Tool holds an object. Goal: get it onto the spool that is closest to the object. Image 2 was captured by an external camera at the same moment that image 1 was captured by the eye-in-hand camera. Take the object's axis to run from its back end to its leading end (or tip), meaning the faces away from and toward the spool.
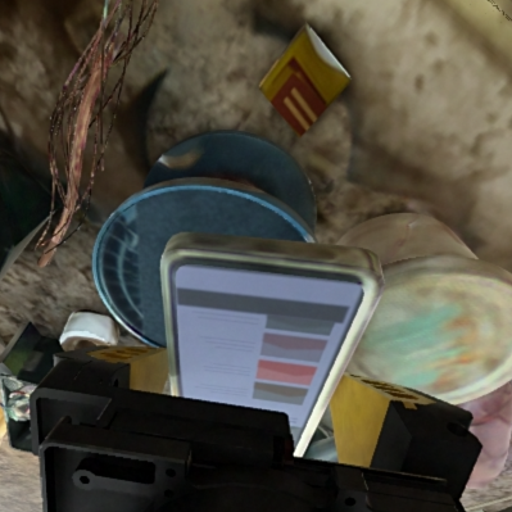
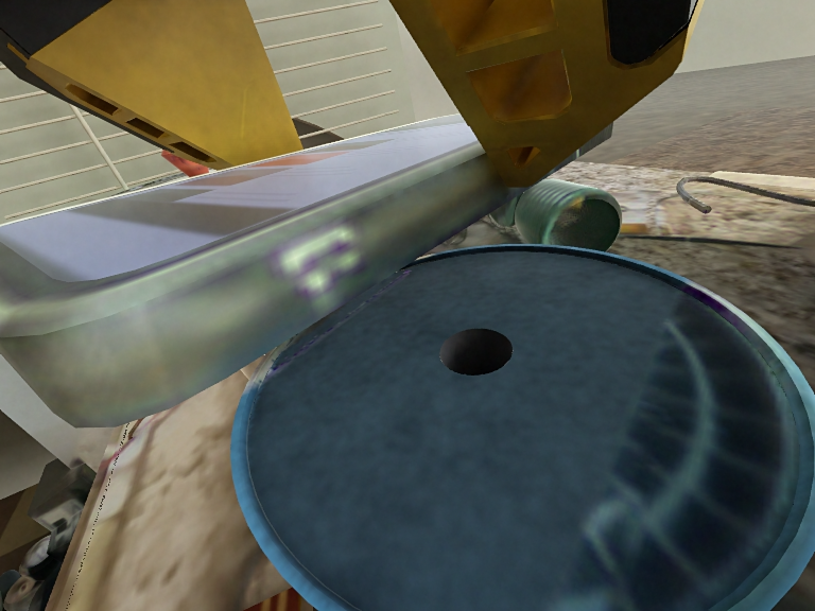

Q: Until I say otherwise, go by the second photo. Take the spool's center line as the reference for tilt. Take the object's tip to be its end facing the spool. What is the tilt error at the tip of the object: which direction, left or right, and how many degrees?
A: Left, 3°

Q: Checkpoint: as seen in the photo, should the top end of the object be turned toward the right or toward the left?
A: left

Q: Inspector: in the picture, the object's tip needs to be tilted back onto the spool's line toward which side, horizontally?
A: Right

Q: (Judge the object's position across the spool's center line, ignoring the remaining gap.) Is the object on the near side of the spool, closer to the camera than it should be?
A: No

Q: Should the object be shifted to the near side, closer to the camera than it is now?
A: Yes

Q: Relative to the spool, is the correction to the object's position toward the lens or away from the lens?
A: Toward the lens

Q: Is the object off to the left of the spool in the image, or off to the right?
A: It's off to the left.

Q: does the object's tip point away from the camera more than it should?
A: no
